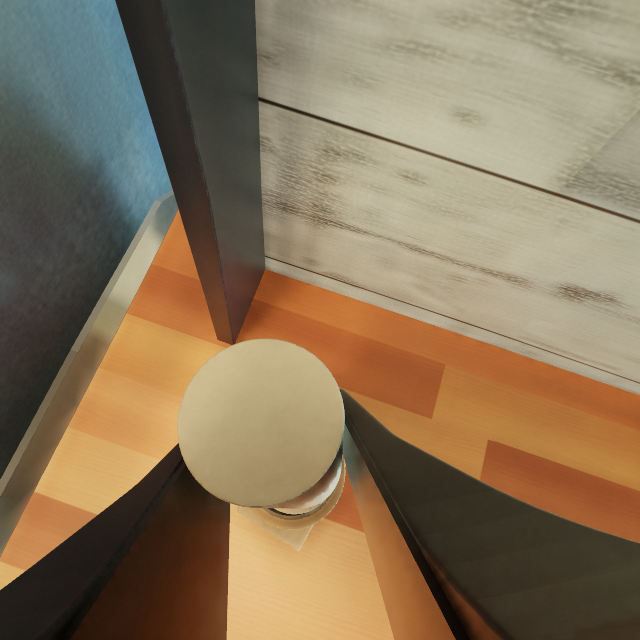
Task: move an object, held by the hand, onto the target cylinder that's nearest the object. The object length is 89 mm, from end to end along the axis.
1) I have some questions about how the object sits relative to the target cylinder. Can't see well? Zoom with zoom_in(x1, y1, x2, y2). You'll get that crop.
zoom_in(190, 390, 410, 610)
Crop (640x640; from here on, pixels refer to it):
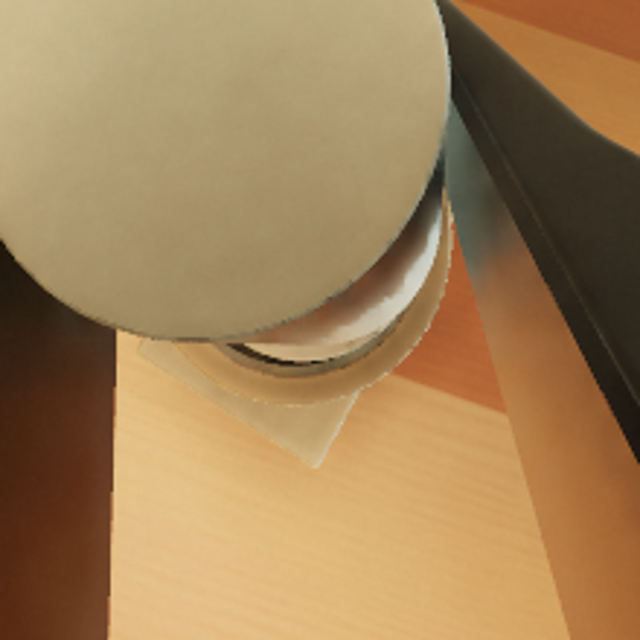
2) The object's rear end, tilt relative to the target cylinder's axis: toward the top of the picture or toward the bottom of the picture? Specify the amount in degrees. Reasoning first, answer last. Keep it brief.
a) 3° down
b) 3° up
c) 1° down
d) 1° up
Leading end at (319, 215)
50 mm back along its center line: (276, 163)
If it were straight, that would be at (345, 199)
The difference has a component of 36.5 px toward the top of the picture
At about 12.24 px/mm, that's 36.5 / 12.24 = 3.0 mm
Its rear end leans asin(3.0 / 50) = 3° that way, so its leading end points toward the bottom of the picture
Answer: b
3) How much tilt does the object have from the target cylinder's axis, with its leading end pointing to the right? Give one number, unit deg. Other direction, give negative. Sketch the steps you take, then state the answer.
Leading end at (319, 215)
50 mm back along its center line: (276, 163)
If it were straight, that would be at (345, 199)
The difference has a component of 69.8 px to the left
At about 11.8 px/mm, that's 69.8 / 11.8 = 5.9 mm
Its rear end leans asin(5.9 / 50) = 7° that way, so its leading end points to the right
Answer: 7
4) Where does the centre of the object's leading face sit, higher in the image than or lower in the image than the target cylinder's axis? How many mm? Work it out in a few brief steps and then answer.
Leading end at (319, 215), target cylinder at (306, 233)
Gap along the axis ≈ 3.5 mm
Pushed straight on, it lands at (318, 216)
Its miss has a component of 17.0 px toward the top of the picture
Scale that way ≈ 8.65 px/mm
Offset = 17.0 / 8.65 = 2.0 mm
Answer: Higher, 2.0 mm
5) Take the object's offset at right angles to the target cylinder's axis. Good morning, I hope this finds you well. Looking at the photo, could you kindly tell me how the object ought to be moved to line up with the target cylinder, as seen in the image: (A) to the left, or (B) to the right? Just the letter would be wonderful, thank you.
A
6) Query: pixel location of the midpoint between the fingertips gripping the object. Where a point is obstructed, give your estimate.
(246, 67)
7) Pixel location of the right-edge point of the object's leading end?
(440, 214)
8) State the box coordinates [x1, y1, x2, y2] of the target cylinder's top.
[185, 111, 424, 361]
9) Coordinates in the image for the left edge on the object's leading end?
(199, 216)
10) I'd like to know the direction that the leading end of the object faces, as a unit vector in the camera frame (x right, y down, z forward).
[0.04, 0.37, 0.93]
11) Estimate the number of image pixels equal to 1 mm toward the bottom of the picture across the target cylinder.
8.7
